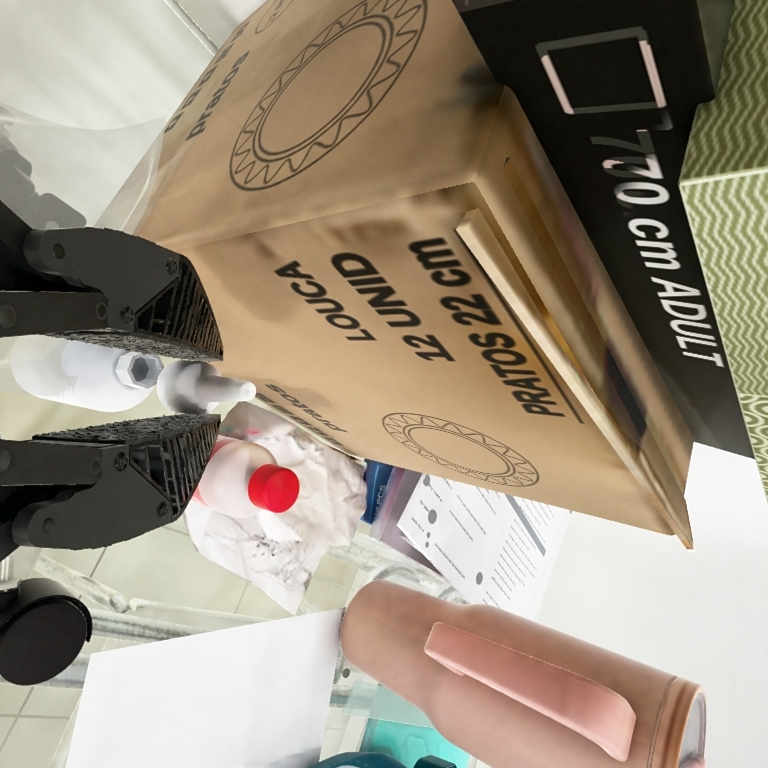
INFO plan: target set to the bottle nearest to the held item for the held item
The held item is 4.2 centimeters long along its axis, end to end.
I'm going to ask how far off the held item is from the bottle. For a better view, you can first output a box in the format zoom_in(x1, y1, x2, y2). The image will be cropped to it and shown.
zoom_in(90, 300, 280, 490)
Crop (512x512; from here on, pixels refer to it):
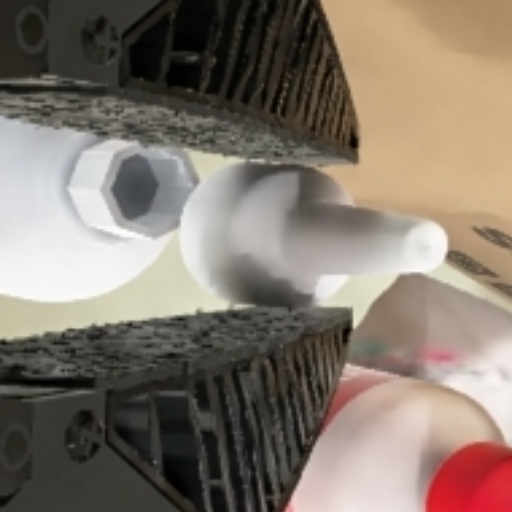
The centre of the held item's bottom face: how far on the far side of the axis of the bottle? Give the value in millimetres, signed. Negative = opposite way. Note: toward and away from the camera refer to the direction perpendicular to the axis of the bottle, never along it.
+3.4
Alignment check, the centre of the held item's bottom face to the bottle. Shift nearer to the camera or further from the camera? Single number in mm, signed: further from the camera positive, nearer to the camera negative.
-3.4
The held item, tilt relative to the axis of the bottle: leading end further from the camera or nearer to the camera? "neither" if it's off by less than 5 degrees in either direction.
neither
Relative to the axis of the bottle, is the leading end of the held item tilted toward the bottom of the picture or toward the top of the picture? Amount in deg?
1 degree down
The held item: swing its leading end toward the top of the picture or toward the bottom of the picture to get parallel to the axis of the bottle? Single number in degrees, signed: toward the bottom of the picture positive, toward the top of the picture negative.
-1
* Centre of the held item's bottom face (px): [245, 233]
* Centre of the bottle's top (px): [152, 188]
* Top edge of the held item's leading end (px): [252, 161]
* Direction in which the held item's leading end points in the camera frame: [-0.76, -0.03, 0.65]
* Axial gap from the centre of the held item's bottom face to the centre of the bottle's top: 22.0 mm
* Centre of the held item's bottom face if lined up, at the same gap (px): [225, 194]
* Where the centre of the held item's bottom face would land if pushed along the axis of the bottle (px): [172, 225]
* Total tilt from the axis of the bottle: 2 degrees
